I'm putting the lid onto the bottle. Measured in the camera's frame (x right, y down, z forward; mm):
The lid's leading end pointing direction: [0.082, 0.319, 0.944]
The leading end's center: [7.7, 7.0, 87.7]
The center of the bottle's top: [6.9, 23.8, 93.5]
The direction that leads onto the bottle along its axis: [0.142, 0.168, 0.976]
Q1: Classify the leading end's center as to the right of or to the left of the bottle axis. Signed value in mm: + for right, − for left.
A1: 2
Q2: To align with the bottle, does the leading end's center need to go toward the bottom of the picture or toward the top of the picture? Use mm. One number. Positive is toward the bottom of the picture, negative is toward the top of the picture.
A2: 16
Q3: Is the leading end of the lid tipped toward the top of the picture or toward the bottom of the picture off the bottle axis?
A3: down
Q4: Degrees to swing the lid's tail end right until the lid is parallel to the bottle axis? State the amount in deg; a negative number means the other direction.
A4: -3
